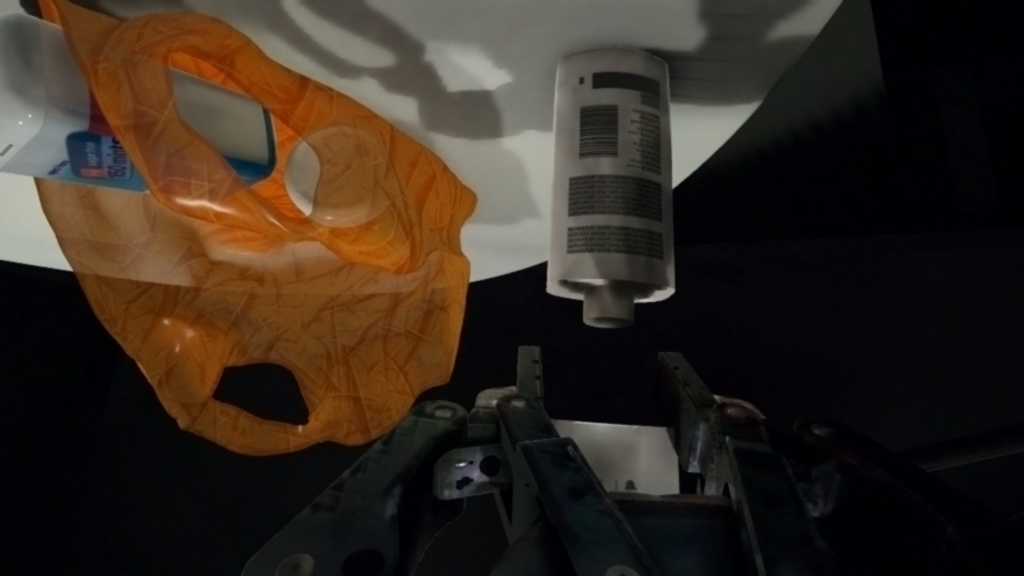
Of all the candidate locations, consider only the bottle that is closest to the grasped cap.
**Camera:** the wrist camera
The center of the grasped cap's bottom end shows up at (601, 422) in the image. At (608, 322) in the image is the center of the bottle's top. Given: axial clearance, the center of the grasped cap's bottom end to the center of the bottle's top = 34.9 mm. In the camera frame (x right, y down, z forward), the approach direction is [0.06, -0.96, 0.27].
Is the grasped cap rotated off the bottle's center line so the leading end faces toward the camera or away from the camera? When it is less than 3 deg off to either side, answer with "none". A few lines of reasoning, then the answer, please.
If it were straight, the grasped cap would be seen about 89° from end-on
It's seen about 90° from end-on
Its tail end leans 90 - 89 = 1° away from the camera, so its leading end points toward the camera
Final answer: none
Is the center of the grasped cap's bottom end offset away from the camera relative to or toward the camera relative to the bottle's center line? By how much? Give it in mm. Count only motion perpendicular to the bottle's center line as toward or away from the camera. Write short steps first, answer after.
Leading end at (601, 422), bottle at (608, 322)
Gap along the axis ≈ 34.9 mm
Pushed straight on, it lands at (602, 316)
Its miss has a component of 5.9 px toward the camera
Scale that way ≈ 0.62 px/mm
Offset = 5.9 / 0.62 = 9.5 mm
Final answer: 9.5 mm toward
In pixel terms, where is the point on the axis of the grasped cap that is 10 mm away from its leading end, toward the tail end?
(600, 455)
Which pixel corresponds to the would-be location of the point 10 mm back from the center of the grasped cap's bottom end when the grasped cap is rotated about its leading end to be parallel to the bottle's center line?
(600, 455)
